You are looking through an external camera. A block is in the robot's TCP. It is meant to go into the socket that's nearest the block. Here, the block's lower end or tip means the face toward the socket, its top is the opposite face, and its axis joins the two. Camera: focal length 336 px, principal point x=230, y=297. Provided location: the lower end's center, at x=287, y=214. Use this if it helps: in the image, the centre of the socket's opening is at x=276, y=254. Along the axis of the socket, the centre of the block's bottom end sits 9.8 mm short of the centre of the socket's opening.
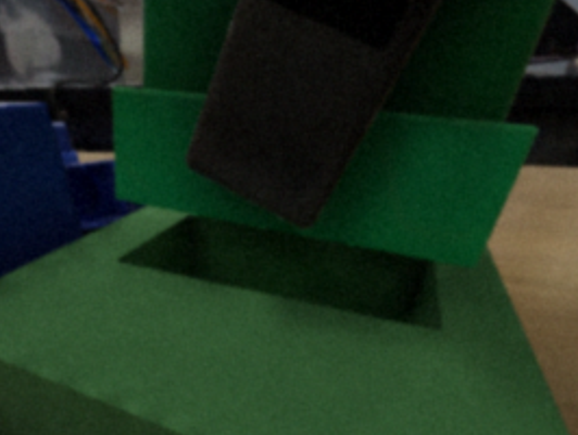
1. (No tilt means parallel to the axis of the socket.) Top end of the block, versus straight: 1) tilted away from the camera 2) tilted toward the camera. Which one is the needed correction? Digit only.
2
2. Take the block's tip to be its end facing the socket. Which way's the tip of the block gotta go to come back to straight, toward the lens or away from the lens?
Away
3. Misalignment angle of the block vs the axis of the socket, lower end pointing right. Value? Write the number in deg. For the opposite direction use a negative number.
-6.4
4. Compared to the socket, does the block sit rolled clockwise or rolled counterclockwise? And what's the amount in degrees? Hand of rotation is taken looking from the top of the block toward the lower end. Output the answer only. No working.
4.7° counterclockwise
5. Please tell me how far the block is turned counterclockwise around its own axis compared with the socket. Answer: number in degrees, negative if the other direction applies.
4.7
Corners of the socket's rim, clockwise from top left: x=114, y=261, x=189, y=214, x=433, y=248, x=442, y=331
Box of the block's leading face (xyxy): [113, 184, 477, 269]
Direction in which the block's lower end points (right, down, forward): [-0.11, 0.89, 0.44]
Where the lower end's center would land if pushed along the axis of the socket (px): x=284, y=256
